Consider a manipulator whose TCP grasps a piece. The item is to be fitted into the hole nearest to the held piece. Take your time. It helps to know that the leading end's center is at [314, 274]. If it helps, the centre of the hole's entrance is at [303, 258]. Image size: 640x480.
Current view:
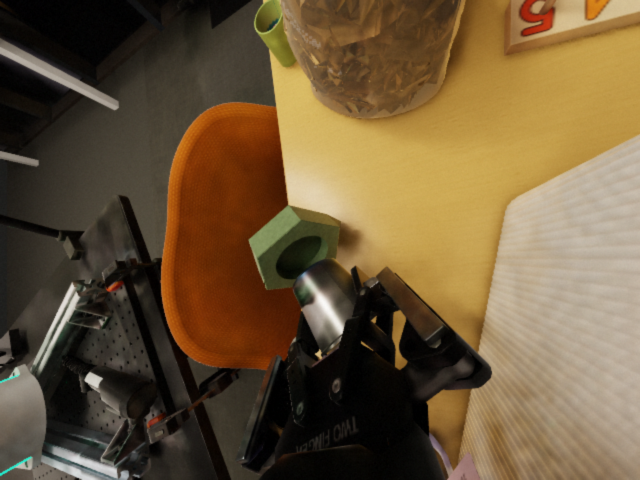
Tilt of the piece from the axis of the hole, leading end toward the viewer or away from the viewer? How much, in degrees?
10° toward

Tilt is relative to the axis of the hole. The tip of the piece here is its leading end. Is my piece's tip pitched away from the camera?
No.

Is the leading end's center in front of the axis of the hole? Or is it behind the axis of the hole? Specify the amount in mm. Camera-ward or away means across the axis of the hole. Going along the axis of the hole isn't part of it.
18.7 mm behind

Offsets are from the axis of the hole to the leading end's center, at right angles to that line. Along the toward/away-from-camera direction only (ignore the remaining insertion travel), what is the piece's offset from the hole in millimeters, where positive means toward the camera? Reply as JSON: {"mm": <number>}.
{"mm": -18.7}

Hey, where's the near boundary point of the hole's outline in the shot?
[292, 242]

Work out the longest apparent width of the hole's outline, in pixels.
58

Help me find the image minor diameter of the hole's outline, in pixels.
35

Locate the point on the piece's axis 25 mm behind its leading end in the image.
[328, 294]

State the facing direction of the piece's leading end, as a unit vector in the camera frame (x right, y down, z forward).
[-0.55, -0.68, 0.48]

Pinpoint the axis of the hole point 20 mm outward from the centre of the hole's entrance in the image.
[313, 273]

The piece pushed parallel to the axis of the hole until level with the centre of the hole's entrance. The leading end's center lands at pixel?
[309, 267]

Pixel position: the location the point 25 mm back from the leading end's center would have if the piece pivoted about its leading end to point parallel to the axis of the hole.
[327, 293]

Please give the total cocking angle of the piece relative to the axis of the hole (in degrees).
10
